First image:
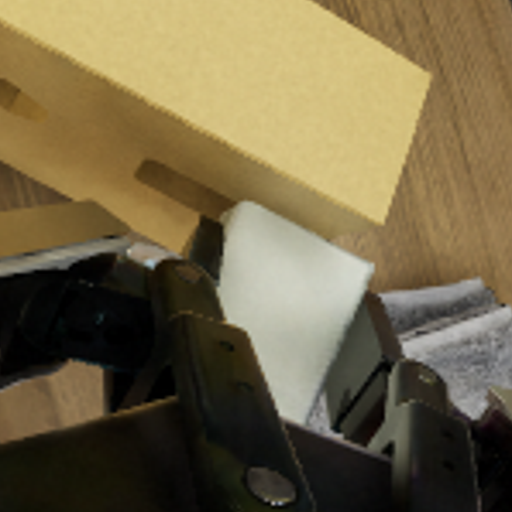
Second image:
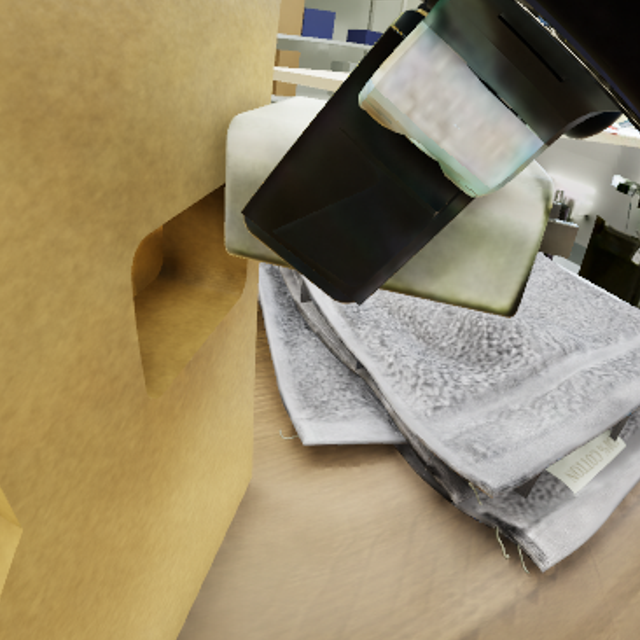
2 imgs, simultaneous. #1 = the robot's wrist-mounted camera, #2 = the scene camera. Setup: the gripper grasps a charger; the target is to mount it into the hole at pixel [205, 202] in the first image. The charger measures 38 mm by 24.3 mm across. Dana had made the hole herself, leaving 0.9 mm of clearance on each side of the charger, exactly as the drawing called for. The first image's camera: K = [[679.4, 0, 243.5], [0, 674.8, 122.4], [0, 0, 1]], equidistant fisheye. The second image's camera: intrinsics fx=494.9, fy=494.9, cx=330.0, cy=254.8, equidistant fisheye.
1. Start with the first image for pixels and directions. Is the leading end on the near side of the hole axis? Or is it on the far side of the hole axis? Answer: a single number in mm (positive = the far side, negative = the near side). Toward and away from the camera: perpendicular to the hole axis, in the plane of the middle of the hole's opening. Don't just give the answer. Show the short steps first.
The first image: leading end at [297, 235], hole at [205, 202]
The second image: leading end at [258, 166], hole at [204, 275]
Let g be the gap along the axis, d the offset away from the first image's camera, and s the offset to the right in the first image
s ≈ 25.1 mm
In the first image it looks -1.8 mm out along the axis: 0.96 g + 0.27 d - 0.02 s = -1.8
In the second image it looks -21.9 mm across the axis (down is positive): 0.69 d - 0.72 s = -21.9
Solving: g = 0.2 mm, d = -5.5 mm
Answer: -5.5
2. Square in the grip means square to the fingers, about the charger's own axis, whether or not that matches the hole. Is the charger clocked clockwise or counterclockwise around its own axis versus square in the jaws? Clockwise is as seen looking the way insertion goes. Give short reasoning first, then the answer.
Across its leading end, its midline runs from [232, 201] to [358, 266]
Square in the fingers, that would run from [230, 203] to [362, 265]
So it's rolled about 7° clockwise
Answer: Clockwise
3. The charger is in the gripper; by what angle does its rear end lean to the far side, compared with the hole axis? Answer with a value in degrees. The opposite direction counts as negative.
1
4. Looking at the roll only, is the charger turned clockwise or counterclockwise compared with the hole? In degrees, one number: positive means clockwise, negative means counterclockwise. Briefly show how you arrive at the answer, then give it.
Across its leading end, its midline runs from [232, 201] to [358, 266]
Matched to the hole, that would run from [232, 201] to [358, 266]
So it's rolled about 0°
Answer: 0
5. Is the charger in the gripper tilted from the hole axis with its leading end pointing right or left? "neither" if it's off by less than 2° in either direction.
neither
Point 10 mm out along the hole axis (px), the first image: [189, 236]
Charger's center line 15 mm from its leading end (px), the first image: [275, 289]
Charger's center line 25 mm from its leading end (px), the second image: [390, 191]
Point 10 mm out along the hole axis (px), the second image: [263, 288]
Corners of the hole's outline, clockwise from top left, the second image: [129, 248], [252, 164], [246, 289], [148, 417]
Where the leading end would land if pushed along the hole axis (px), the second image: [257, 166]
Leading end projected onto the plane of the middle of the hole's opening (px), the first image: [297, 234]
